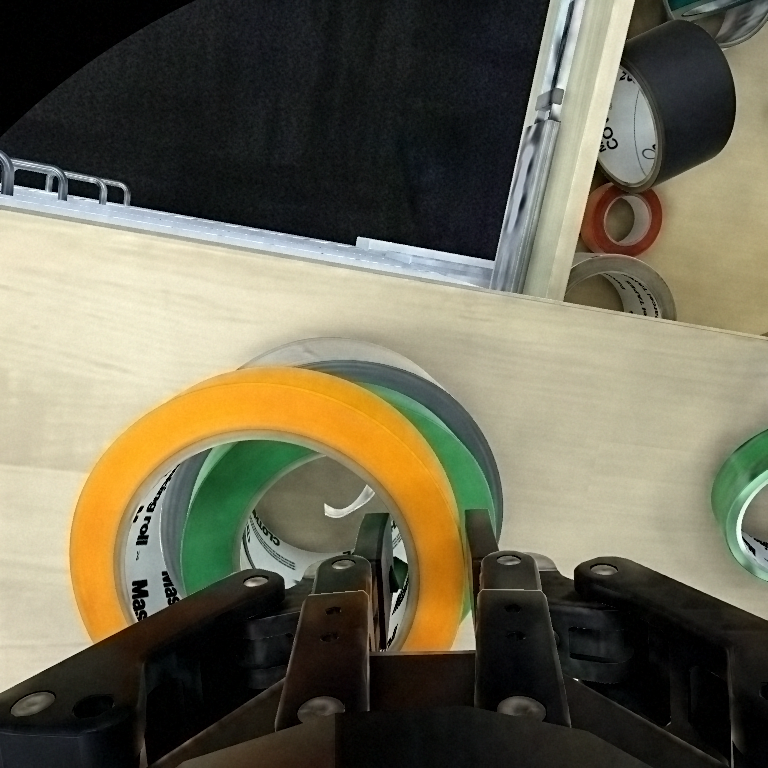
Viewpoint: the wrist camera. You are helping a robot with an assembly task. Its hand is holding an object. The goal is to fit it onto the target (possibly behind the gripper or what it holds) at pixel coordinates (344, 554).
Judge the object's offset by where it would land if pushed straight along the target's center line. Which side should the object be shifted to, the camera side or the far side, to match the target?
The far side, 27.0 mm.

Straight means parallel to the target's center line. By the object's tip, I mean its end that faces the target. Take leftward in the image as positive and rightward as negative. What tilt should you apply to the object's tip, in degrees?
13°

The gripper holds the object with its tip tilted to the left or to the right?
The tip is tilted to the right.

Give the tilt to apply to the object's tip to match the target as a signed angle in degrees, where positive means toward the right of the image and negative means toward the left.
-13°

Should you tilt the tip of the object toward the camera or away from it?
toward

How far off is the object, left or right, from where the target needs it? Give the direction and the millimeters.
19.2 mm left

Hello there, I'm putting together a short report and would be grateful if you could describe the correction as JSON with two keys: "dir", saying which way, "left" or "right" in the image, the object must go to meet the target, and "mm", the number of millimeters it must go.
{"dir": "right", "mm": 19.2}
